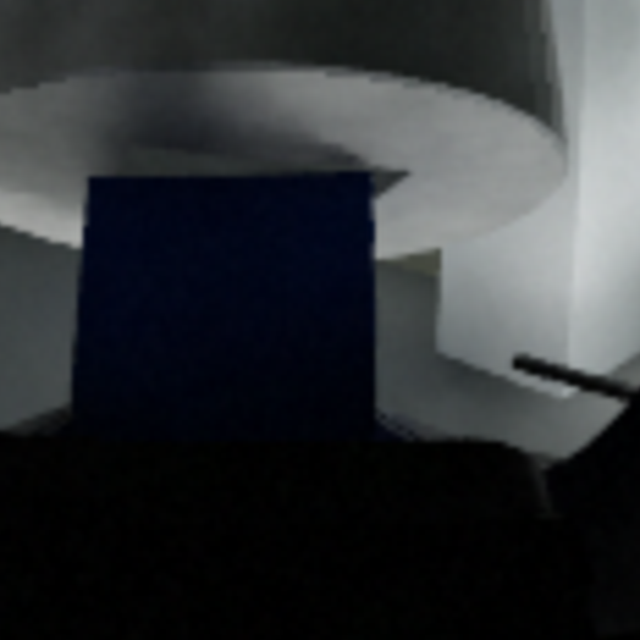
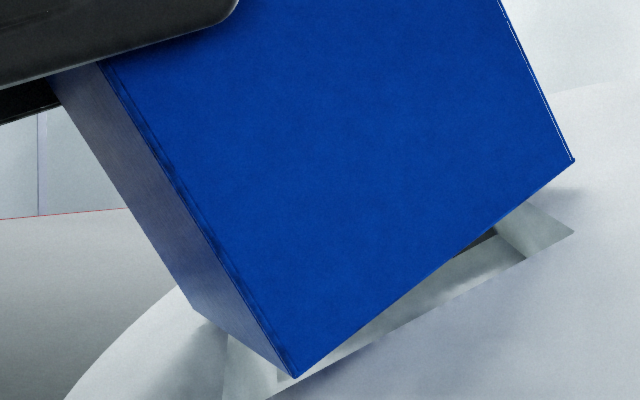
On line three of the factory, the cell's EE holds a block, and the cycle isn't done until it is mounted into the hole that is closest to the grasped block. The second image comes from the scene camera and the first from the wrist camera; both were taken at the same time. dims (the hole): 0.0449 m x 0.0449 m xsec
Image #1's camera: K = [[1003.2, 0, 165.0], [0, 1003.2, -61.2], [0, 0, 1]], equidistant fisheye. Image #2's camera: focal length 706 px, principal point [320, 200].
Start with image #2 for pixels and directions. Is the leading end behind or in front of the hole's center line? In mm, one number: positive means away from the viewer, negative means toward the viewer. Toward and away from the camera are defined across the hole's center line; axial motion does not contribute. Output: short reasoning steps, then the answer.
Image #2: leading end at [360, 245], hole at [365, 264]
Image #1: leading end at [244, 213], hole at [240, 197]
Let g be the gap along the axis, d the offset away from image #2's camera, and s the offset to the right in image #2
s ≈ 0.7 mm
In image #2 it looks 2.8 mm out along the axis: 0.94 g + 0.35 d = 2.8
In image #1 it looks 0.7 mm across the axis (right is positive): 0.97 d - 0.23 s = 0.7
Solving: g = 2.6 mm, d = 0.9 mm
Final answer: +0.9

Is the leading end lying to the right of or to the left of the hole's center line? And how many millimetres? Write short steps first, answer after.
Leading end at [360, 245], hole at [365, 264]
Gap along the axis ≈ 2.6 mm
Pushed straight in, it lands at [369, 260]
Its miss has a component of 5.0 px to the right
Scale that way ≈ 7.03 px/mm
Offset = 5.0 / 7.03 = 0.7 mm
Final answer: right, 0.7 mm

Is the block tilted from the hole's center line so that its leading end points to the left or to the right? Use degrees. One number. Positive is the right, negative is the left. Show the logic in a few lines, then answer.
Leading end at [360, 245]
30 mm back along its center line: [255, 56]
If it were straight, that would be at [255, 55]
The difference has a component of 0.9 px to the left
At about 7.58 px/mm, that's 0.9 / 7.58 = 0.1 mm
Its rear end leans asin(0.1 / 30) = 0° that way
Final answer: 0

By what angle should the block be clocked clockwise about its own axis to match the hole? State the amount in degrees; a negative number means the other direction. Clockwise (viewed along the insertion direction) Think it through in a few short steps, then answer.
Across its leading end, its midline runs from [233, 338] to [471, 164]
Matched to the hole, that would run from [225, 319] to [498, 169]
So it's rolled about 22° anticlockwise
Final answer: +22

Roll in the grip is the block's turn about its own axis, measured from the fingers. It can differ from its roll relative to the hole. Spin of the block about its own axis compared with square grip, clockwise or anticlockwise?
anticlockwise
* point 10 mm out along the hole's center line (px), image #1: [238, 253]
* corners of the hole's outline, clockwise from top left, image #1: [132, 141], [414, 170], [321, 238], [94, 215]
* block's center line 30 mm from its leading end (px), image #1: [239, 386]
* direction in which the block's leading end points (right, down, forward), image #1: [0.05, -0.85, 0.52]
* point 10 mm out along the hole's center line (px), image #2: [332, 205]
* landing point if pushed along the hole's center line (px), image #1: [244, 199]

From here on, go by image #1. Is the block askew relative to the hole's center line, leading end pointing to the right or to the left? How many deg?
left, 1°

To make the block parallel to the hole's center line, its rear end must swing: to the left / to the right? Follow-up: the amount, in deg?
left, 1°

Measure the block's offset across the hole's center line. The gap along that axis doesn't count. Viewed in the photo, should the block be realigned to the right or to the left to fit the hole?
Left
